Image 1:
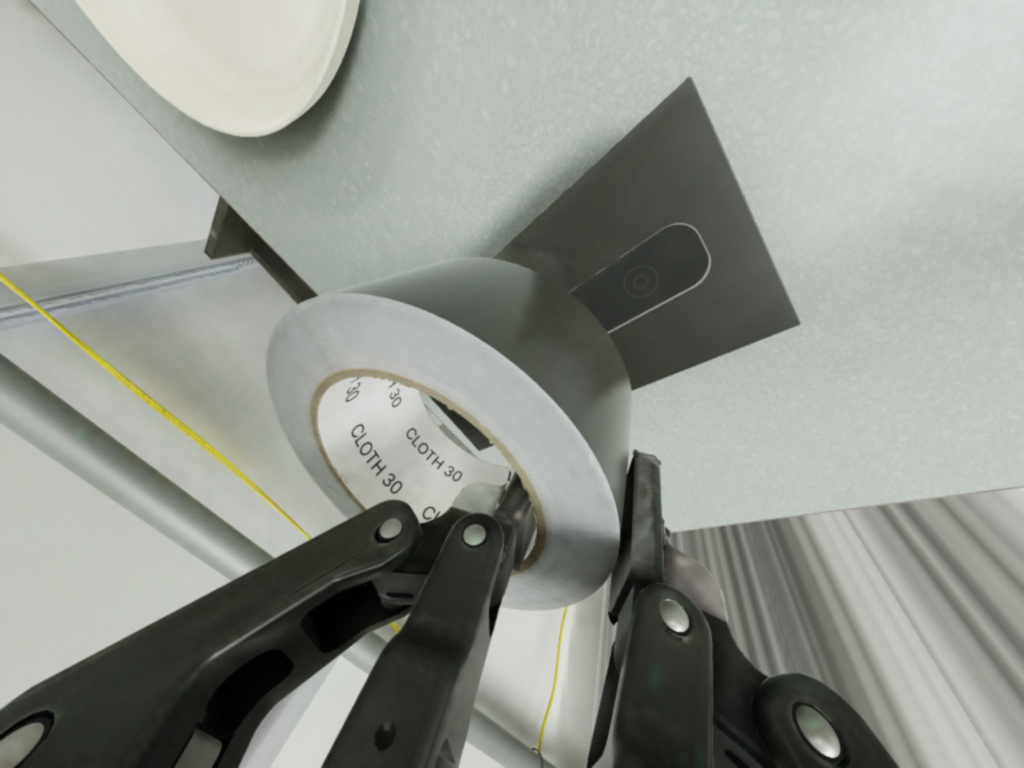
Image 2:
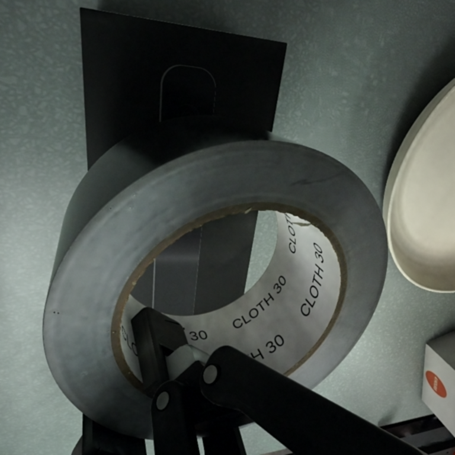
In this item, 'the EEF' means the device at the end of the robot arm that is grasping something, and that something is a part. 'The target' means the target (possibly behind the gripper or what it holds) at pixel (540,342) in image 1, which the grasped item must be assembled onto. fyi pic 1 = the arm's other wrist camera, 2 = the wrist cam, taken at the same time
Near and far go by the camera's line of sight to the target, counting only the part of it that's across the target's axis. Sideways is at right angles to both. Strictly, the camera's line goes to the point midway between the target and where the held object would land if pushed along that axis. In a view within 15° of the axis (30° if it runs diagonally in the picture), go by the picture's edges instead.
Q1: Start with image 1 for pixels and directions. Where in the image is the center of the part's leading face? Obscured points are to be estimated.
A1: (489, 400)
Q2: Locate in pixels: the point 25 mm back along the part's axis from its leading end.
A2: (459, 436)
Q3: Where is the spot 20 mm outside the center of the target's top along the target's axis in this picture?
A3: (529, 359)
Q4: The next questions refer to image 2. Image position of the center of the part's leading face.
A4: (201, 247)
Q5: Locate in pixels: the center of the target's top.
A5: (179, 218)
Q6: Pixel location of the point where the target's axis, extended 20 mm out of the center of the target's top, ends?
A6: (184, 232)
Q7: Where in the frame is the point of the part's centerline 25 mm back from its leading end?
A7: (218, 277)
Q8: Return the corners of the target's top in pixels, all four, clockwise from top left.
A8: (78, 5), (289, 41), (237, 338), (95, 353)
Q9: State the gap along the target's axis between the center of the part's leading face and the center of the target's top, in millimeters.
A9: 53.2
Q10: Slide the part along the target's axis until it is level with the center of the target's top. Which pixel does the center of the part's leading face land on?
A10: (184, 204)
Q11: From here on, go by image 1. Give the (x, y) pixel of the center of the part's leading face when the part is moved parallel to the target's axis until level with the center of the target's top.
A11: (525, 347)
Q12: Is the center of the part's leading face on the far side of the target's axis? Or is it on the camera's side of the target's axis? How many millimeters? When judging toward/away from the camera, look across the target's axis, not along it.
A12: 7.4 mm to the far side
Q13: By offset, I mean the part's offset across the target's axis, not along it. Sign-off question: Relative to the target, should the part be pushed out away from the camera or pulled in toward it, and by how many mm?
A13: In toward the camera, 7.4 mm
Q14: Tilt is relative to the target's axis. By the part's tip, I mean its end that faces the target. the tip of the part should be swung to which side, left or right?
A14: left
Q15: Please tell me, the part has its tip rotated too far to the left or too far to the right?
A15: Too far to the right.
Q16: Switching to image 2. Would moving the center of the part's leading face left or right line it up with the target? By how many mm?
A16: 5.5 mm left
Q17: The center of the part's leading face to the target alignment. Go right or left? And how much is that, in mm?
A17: 5.5 mm left
